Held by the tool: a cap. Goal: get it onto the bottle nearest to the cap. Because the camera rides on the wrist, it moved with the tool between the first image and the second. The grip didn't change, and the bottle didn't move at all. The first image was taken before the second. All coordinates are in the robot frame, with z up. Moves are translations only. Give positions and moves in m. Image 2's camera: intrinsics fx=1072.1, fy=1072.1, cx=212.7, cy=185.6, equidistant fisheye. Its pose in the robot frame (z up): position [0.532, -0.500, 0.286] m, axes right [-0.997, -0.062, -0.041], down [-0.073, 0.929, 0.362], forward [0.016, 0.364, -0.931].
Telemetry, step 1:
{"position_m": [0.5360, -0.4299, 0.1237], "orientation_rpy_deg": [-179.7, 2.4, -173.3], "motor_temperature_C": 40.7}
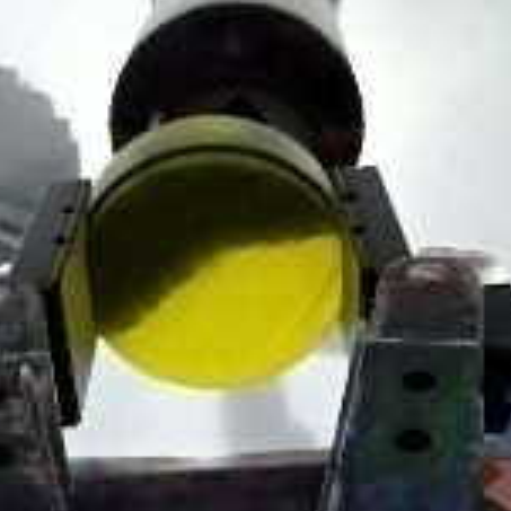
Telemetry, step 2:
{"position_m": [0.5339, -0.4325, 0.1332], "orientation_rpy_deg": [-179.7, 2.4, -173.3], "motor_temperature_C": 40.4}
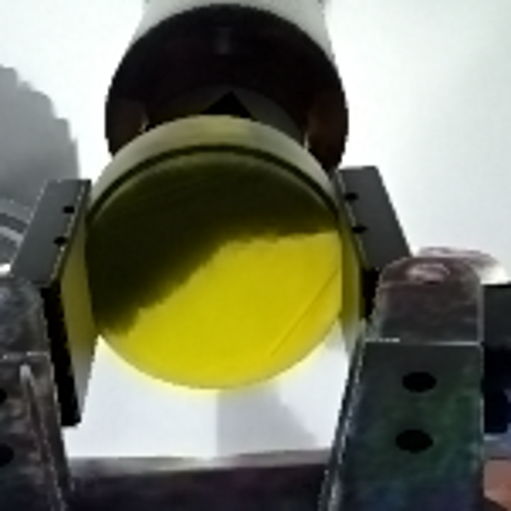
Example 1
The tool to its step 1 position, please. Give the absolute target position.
[0.5360, -0.4299, 0.1237]
